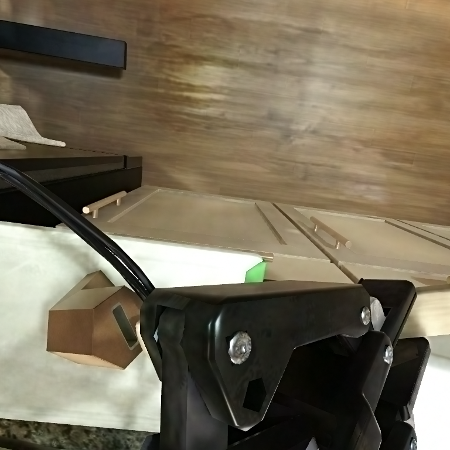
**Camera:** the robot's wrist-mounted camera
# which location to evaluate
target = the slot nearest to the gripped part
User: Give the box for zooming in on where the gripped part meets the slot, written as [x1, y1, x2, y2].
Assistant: [50, 260, 190, 400]
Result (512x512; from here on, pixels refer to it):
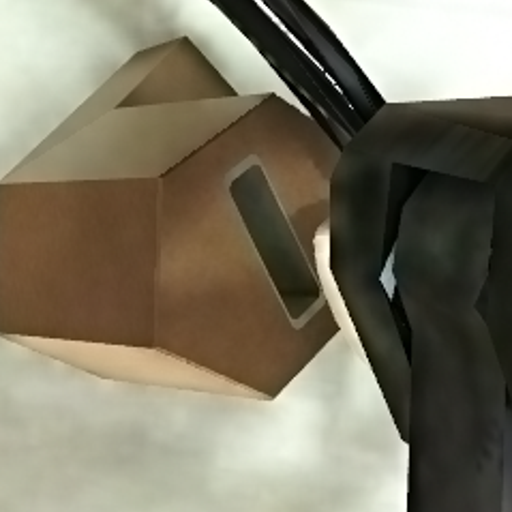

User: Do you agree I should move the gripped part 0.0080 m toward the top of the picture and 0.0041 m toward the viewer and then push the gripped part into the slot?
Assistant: Not yet. Tilt the gripped part's back end 6 deg toward the bottom of the picture and 8 deg toward the viewer, pivoting on its leading end. Turn it 4 deg anticlockwise, as seen from its back end. Then make that move, and slide it straight in.
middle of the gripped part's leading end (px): [335, 293]
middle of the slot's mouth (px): [275, 242]
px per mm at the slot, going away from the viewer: 4.7
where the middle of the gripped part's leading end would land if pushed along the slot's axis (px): [288, 291]
